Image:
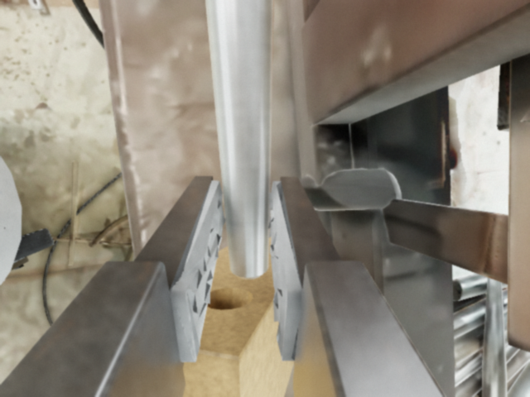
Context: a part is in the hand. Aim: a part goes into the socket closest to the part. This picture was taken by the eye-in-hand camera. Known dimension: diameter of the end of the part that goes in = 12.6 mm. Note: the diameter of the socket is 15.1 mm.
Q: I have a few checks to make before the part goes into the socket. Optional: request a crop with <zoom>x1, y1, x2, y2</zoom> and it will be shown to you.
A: <zoom>90, 77, 410, 397</zoom>
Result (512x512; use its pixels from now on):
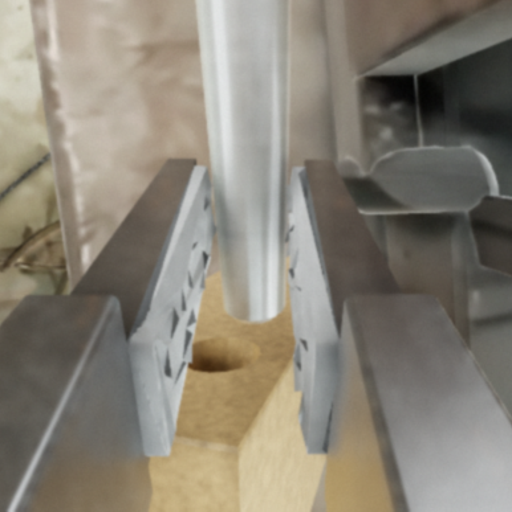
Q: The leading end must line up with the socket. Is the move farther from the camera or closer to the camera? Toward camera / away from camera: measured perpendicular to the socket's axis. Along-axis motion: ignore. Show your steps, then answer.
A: Leading end at (254, 310), socket at (220, 353)
Gap along the axis ≈ 9.1 mm
Pushed straight in, it lands at (256, 358)
Its miss has a component of 7.6 px closer to the camera
Scale that way ≈ 2.33 px/mm
Offset = 7.6 / 2.33 = 3.3 mm
Answer: Farther
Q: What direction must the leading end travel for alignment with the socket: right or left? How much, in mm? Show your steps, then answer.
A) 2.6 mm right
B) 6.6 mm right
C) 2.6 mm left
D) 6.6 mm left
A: Leading end at (254, 310), socket at (220, 353)
Gap along the axis ≈ 9.1 mm
Pushed straight in, it lands at (256, 358)
Its miss has a component of 35.8 px right
Scale that way ≈ 5.42 px/mm
Offset = 35.8 / 5.42 = 6.6 mm
Answer: D
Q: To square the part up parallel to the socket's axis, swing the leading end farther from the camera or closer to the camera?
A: Closer
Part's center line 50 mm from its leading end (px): (244, 14)
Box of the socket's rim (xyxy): [179, 337, 260, 372]
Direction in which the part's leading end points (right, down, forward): [0.01, 0.95, 0.32]
